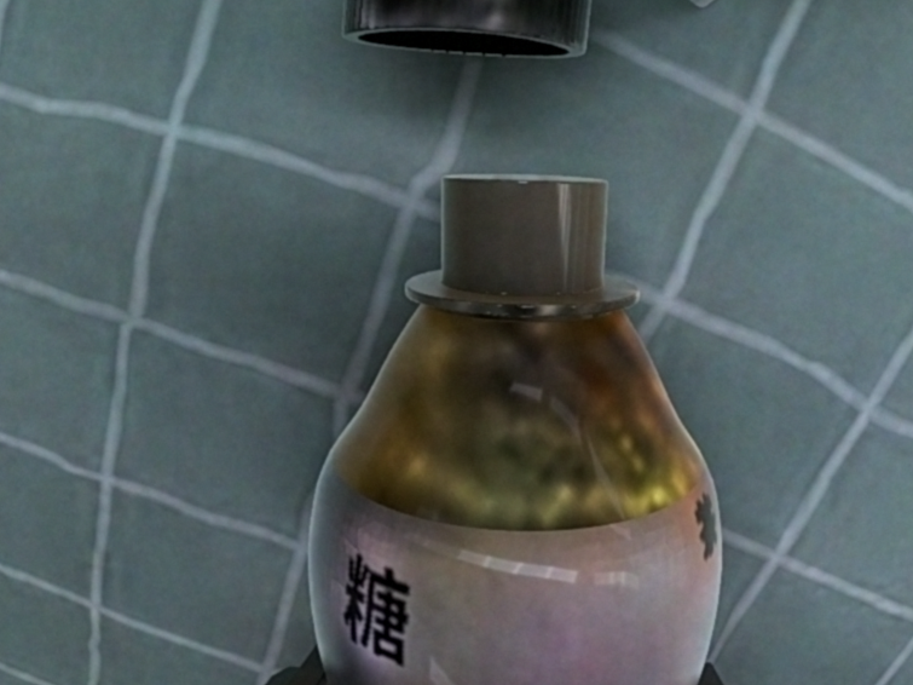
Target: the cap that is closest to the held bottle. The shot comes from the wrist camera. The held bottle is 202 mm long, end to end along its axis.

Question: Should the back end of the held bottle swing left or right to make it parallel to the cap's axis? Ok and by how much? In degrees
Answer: 4° left

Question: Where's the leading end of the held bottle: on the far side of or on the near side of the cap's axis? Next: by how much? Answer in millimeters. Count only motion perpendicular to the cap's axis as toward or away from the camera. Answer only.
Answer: 1.3 mm to the near side

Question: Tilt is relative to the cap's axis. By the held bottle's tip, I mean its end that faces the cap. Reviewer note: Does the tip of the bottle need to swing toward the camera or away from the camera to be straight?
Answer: The tip needs to swing 2° toward the camera.

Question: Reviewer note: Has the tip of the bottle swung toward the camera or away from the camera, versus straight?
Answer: The tip has swung 2° away from the camera.
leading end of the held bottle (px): (524, 176)
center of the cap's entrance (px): (463, 42)
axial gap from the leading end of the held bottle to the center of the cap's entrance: 17.8 mm
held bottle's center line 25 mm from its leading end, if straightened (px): (508, 351)
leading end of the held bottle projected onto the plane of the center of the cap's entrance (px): (537, 47)
